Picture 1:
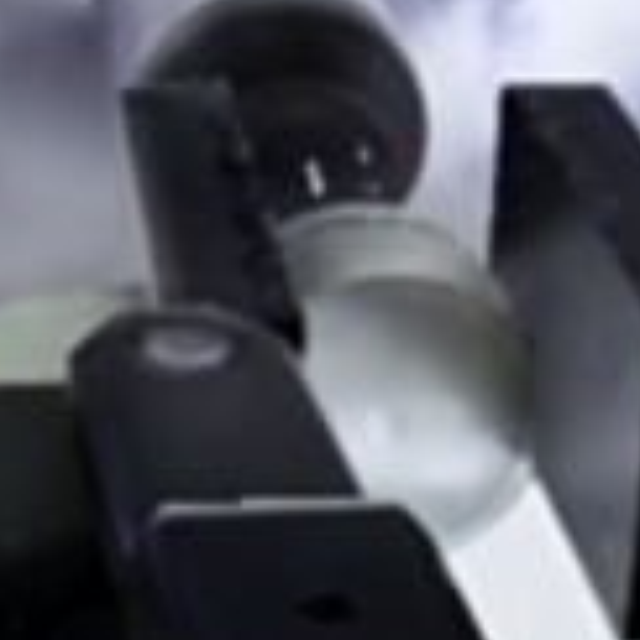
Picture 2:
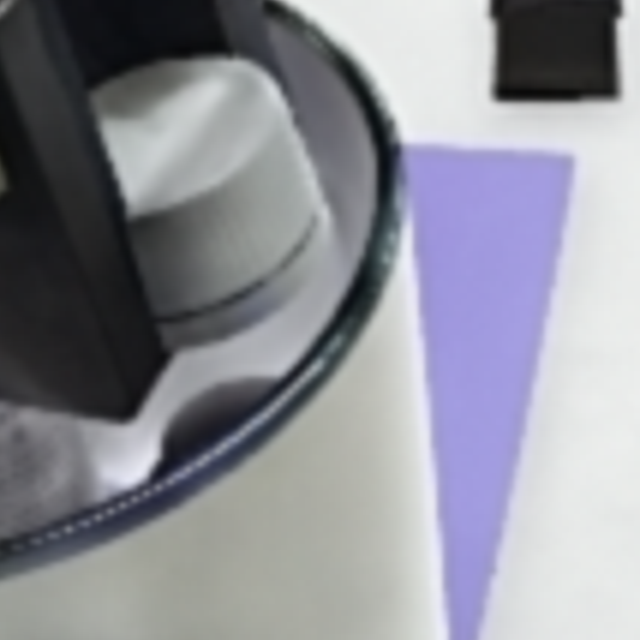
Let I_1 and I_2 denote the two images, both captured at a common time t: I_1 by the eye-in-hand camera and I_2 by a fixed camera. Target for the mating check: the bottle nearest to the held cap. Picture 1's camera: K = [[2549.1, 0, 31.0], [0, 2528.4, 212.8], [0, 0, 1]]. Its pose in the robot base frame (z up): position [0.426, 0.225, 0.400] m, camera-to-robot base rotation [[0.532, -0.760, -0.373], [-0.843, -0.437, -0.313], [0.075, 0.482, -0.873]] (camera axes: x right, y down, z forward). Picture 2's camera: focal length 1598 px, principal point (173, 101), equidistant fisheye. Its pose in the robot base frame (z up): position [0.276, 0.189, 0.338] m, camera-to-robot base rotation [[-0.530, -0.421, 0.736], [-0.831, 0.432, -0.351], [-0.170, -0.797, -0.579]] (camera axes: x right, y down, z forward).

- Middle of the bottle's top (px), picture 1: (301, 200)
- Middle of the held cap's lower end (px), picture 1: (352, 349)
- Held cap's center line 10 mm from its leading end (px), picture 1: (378, 405)
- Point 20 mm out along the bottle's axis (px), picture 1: (349, 336)
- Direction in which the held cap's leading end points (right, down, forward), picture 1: [-0.06, -0.32, 0.95]
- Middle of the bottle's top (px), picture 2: (247, 440)
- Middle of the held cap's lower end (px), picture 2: (204, 261)
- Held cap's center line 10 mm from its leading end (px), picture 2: (163, 166)
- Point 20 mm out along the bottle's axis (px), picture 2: (213, 280)
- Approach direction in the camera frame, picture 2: [0.17, 0.80, 0.58]
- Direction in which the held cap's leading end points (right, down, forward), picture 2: [0.33, 0.80, 0.51]
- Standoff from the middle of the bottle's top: 22.2 mm
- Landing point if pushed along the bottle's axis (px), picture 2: (243, 441)
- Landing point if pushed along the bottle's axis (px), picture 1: (298, 196)
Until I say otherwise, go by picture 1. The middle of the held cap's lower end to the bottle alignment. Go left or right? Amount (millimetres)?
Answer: 0.1 mm right
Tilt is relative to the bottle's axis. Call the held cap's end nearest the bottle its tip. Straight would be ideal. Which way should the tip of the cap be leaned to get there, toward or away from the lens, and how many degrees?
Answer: Toward the lens, 10°
